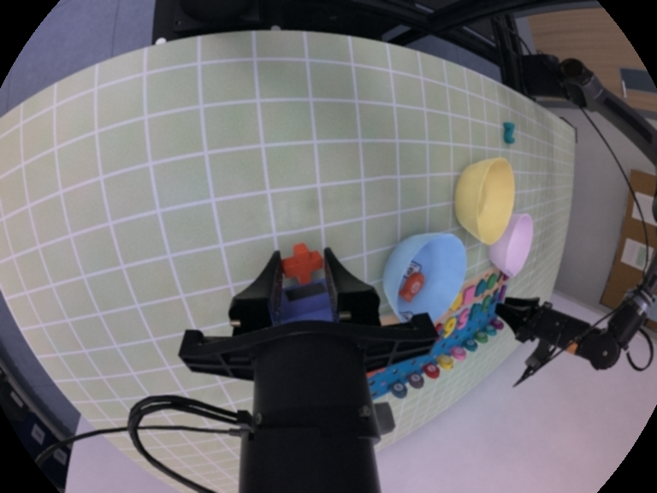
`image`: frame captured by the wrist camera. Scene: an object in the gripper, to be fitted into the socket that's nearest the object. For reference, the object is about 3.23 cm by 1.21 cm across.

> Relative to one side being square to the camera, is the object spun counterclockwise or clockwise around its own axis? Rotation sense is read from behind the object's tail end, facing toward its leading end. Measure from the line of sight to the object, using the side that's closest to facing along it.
Counterclockwise
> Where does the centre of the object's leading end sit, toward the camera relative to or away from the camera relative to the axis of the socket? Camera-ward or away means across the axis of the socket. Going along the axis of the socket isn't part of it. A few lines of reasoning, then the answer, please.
Leading end at (303, 279), socket at (305, 291)
Gap along the axis ≈ 7.4 mm
Pushed straight in, it lands at (303, 286)
Its miss has a component of 5.5 px away from the camera
Scale that way ≈ 0.82 px/mm
Offset = 5.5 / 0.82 = 6.7 mm
So: Away
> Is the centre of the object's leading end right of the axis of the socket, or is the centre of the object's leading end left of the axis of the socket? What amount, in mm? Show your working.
Leading end at (303, 279), socket at (305, 291)
Gap along the axis ≈ 7.4 mm
Pushed straight in, it lands at (303, 286)
Its miss has a component of 2.3 px left
Scale that way ≈ 1.18 px/mm
Offset = 2.3 / 1.18 = 1.9 mm
So: Left, 1.9 mm
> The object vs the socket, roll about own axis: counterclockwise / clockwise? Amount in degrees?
Clockwise, 1°
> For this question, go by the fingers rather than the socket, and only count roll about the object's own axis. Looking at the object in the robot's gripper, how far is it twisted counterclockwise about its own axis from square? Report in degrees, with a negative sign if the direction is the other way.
17
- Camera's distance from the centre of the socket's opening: 21.1 cm
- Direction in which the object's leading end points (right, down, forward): [0.00, 0.82, 0.58]
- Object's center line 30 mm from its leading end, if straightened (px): (303, 250)
